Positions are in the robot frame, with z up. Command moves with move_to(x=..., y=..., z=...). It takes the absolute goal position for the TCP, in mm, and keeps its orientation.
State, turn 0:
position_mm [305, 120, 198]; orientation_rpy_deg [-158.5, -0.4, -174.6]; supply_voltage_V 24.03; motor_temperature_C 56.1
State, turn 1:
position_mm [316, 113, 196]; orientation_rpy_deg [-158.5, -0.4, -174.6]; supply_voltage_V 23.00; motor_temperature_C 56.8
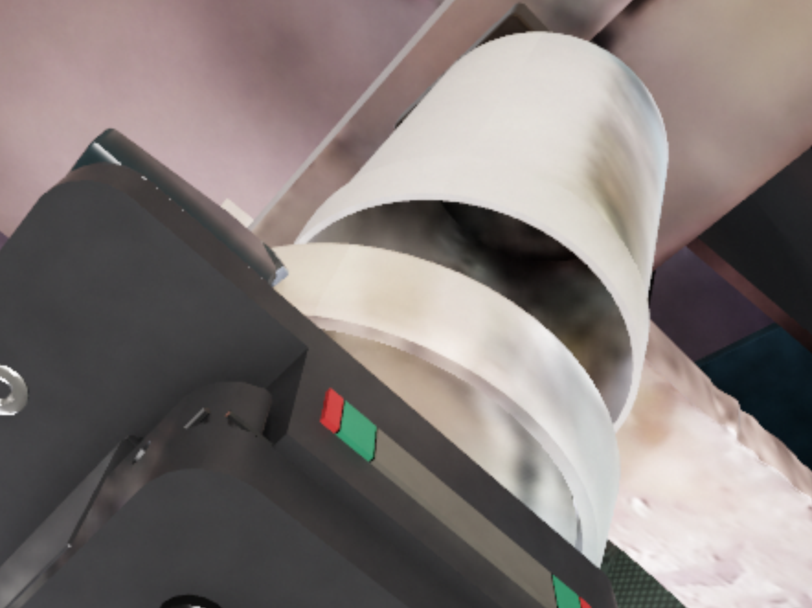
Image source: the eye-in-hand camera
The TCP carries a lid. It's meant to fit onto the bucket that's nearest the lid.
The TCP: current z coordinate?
196
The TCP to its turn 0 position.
move_to(x=305, y=120, z=198)
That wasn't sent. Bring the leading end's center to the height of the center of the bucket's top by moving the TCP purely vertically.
move_to(x=316, y=113, z=154)
